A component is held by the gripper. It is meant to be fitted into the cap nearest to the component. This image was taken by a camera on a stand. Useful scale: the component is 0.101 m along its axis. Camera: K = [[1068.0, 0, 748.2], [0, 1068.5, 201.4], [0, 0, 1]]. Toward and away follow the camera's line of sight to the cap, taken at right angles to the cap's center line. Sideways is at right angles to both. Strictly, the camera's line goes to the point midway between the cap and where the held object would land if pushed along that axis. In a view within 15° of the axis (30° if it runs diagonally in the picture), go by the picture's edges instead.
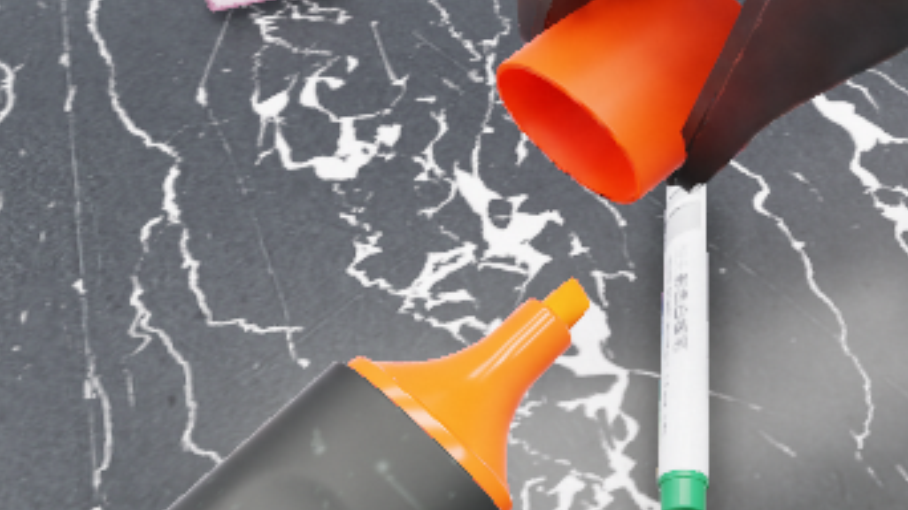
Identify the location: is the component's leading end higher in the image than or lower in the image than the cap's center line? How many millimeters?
lower, 16.8 mm
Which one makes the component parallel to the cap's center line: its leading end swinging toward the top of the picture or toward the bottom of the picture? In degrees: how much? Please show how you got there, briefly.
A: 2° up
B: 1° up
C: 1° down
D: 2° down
Leading end at [585, 287]
30 mm back along its center line: [402, 462]
If it were straight, that would be at [401, 455]
The difference has a component of 7.1 px toward the bottom of the picture
At about 8.94 px/mm, that's 7.1 / 8.94 = 0.8 mm
Its rear end leans asin(0.8 / 30) = 2° that way, so its leading end points toward the top of the picture
Final answer: D
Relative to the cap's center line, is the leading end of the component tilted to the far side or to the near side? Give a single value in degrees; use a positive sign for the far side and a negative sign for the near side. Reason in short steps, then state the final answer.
If it were straight, the component would be seen about 65° from end-on
It's seen about 69° from end-on
Its rear end leans 69 - 65 = 4° to the far side, so its leading end points to the near side
Final answer: -4
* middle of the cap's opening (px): [566, 134]
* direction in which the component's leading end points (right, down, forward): [0.61, -0.61, 0.50]
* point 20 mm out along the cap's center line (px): [455, 220]
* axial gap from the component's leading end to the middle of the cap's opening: 14.1 mm
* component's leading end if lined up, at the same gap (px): [490, 194]
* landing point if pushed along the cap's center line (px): [656, 222]
